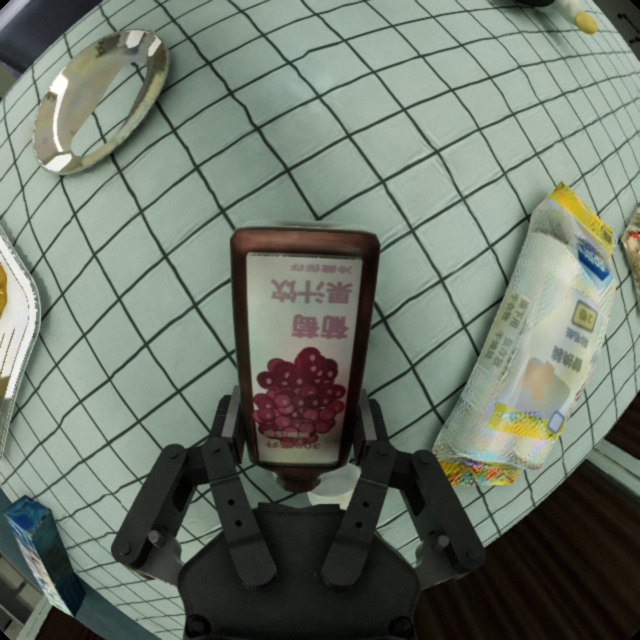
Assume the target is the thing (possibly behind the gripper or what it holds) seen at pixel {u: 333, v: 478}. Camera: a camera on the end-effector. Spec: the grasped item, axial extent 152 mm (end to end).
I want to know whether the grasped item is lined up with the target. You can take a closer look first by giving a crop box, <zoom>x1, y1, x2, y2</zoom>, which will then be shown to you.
<zoom>200, 310, 430, 540</zoom>
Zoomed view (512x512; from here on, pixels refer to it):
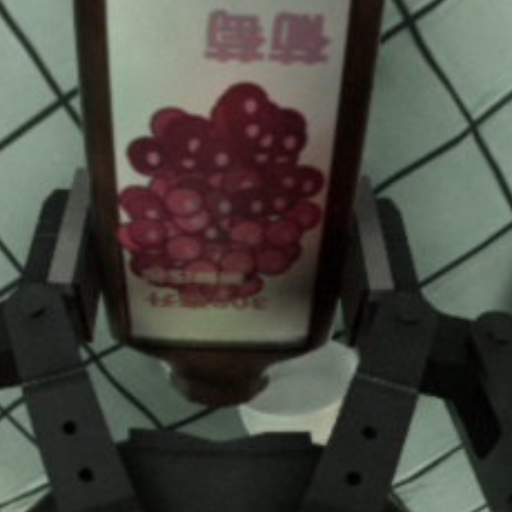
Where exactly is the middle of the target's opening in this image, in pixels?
(296, 374)
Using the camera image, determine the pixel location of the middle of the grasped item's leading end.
(219, 365)
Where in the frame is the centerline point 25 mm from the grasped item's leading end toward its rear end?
(219, 310)
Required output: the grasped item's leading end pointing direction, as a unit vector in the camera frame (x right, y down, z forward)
[-0.05, 0.91, 0.41]
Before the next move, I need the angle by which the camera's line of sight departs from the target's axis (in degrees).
52
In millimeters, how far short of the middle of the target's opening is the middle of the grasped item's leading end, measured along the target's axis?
6 mm
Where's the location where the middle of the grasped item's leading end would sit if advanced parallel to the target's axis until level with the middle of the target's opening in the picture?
(223, 381)
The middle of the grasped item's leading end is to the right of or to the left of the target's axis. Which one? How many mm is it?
21 mm left
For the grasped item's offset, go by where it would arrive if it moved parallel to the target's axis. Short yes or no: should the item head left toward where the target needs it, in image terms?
No
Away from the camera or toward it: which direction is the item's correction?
Toward the camera.
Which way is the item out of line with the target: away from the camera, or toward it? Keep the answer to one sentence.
It is out of line away from the camera.
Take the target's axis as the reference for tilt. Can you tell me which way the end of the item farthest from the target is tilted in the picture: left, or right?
Right
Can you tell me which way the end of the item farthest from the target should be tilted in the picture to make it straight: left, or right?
Left
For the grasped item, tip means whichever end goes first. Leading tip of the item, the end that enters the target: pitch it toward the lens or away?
Toward the lens
